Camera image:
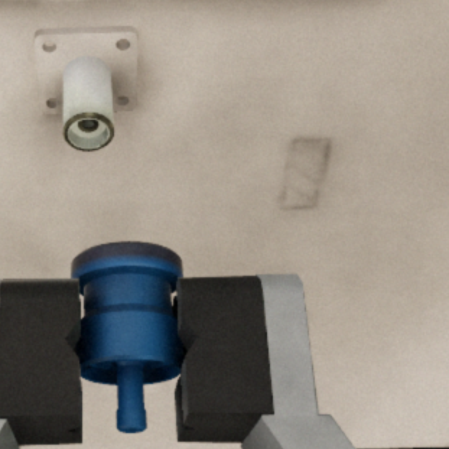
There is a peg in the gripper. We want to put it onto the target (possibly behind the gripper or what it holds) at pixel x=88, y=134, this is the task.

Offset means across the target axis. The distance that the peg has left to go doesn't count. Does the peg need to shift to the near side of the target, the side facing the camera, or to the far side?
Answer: far
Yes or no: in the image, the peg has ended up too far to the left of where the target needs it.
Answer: No
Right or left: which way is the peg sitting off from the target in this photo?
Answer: right
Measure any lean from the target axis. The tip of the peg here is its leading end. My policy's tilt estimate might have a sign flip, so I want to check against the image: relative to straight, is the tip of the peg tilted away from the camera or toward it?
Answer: The tip is tilted toward the camera.
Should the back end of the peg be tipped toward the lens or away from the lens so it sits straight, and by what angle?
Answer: Toward the lens, 18°
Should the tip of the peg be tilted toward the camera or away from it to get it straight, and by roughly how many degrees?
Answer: Away from the camera, 18°
